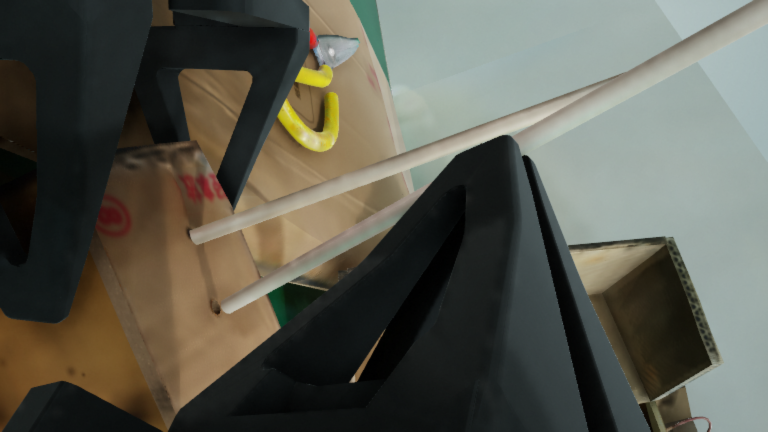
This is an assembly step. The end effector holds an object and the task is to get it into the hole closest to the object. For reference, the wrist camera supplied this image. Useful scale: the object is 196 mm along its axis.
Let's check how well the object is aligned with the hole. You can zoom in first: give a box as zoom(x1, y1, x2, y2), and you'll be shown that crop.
zoom(200, 190, 350, 340)
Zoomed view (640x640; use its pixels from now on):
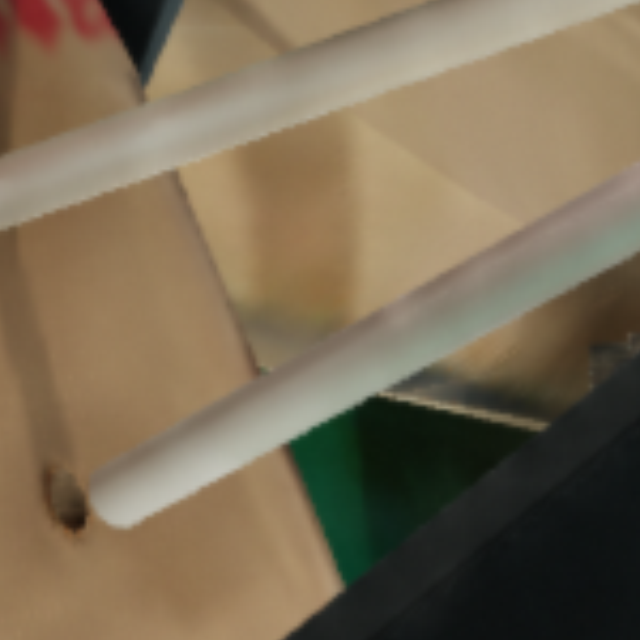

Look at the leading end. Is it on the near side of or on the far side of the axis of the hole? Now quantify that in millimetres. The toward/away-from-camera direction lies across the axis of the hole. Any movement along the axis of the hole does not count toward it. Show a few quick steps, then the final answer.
Leading end at [111, 498], hole at [68, 501]
Gap along the axis ≈ 4.3 mm
Pushed straight in, it lands at [58, 516]
Its miss has a component of 14.5 px to the near side
Scale that way ≈ 7.65 px/mm
Offset = 14.5 / 7.65 = 1.9 mm
=> 1.9 mm to the near side

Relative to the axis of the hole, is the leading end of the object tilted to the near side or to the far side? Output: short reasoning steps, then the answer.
If it were straight, the object would be seen about 60° from end-on
It's seen about 40° from end-on
Its rear end leans 60 - 40 = 20° to the near side, so its leading end points to the far side
=> Far side

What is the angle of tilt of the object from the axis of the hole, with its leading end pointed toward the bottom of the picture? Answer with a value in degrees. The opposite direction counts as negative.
7

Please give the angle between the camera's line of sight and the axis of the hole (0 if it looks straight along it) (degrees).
59

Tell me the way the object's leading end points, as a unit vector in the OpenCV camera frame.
[-0.72, 0.40, 0.56]

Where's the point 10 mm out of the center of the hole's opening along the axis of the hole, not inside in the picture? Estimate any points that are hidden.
[190, 459]

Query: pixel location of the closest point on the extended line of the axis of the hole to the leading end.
[121, 483]

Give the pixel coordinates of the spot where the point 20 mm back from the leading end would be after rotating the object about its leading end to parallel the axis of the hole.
[362, 413]

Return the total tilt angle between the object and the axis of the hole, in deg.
22
